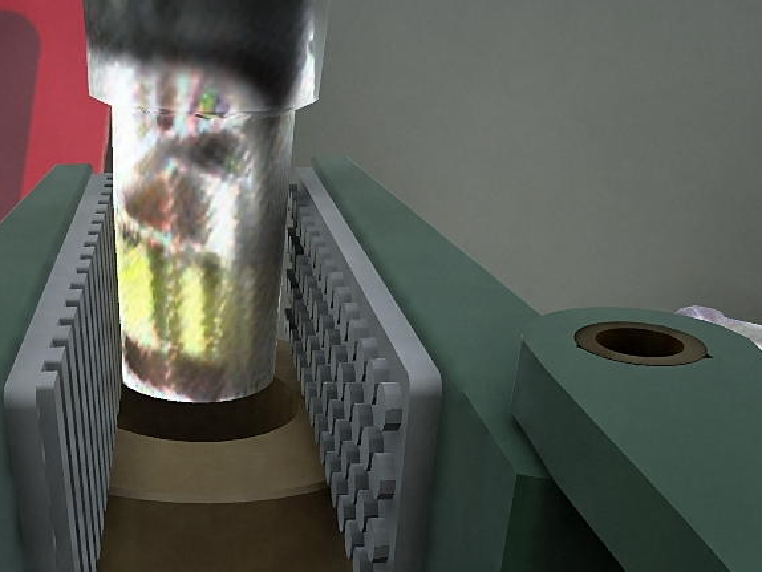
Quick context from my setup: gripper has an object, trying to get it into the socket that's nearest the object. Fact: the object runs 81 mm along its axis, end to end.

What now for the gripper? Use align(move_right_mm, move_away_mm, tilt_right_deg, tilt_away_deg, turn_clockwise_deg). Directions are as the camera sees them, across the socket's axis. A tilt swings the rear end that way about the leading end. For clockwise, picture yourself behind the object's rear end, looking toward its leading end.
align(-0.4, -6.3, 1, 1, 0)

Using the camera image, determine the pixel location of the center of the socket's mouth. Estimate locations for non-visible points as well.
(191, 395)

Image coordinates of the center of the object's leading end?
(195, 370)

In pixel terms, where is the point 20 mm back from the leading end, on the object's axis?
(199, 211)

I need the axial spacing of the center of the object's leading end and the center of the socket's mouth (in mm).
0.9

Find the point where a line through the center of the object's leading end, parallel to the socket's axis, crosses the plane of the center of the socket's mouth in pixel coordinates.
(195, 377)
